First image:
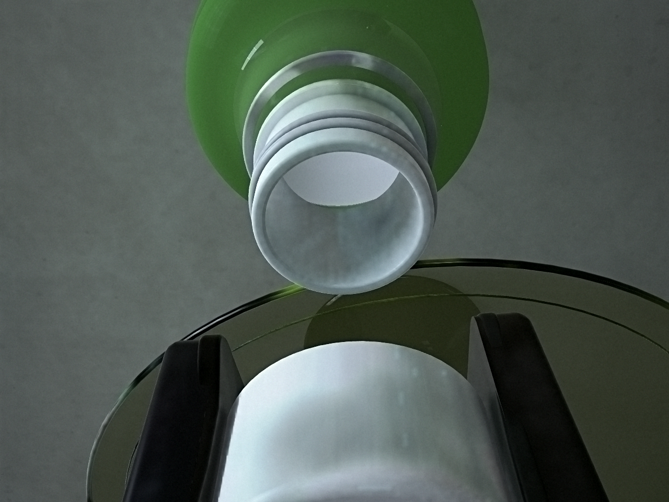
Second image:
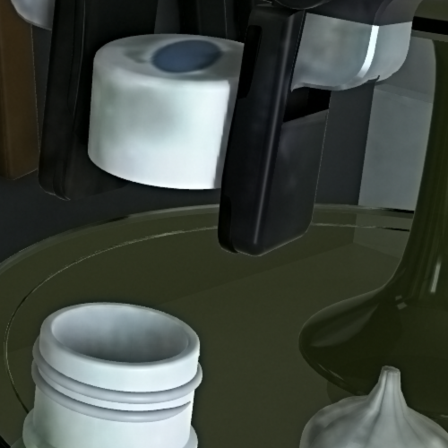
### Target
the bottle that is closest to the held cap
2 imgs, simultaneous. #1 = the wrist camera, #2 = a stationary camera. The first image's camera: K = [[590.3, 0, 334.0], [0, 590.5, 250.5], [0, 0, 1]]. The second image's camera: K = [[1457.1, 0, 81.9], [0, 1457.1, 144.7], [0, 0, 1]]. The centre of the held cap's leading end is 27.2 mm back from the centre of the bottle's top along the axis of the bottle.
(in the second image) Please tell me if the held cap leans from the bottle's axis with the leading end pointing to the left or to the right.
Right

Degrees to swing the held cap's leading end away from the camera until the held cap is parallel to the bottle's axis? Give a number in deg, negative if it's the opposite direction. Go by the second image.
-4

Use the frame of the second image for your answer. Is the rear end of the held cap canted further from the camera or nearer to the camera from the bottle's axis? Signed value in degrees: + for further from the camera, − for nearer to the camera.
-4

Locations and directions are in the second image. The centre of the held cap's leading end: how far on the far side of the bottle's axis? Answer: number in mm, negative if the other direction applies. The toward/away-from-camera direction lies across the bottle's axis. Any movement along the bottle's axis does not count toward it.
10.4

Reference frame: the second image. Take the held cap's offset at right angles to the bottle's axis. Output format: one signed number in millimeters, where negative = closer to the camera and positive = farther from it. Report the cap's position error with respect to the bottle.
10.4

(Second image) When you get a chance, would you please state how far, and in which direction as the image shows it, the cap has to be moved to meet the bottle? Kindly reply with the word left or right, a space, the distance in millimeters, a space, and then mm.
left 6.8 mm
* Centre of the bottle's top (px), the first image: [343, 224]
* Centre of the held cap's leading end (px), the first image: [357, 443]
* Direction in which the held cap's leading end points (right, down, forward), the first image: [-0.01, -0.51, 0.86]
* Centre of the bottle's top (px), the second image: [120, 331]
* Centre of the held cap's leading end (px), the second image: [179, 156]
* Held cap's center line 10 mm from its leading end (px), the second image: [183, 97]
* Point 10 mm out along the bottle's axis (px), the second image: [125, 273]
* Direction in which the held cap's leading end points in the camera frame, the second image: [-0.04, 0.94, 0.33]
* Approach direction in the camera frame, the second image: [-0.08, 0.96, 0.27]
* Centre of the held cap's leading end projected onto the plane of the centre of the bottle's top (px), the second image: [164, 311]
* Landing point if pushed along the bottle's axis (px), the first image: [347, 294]
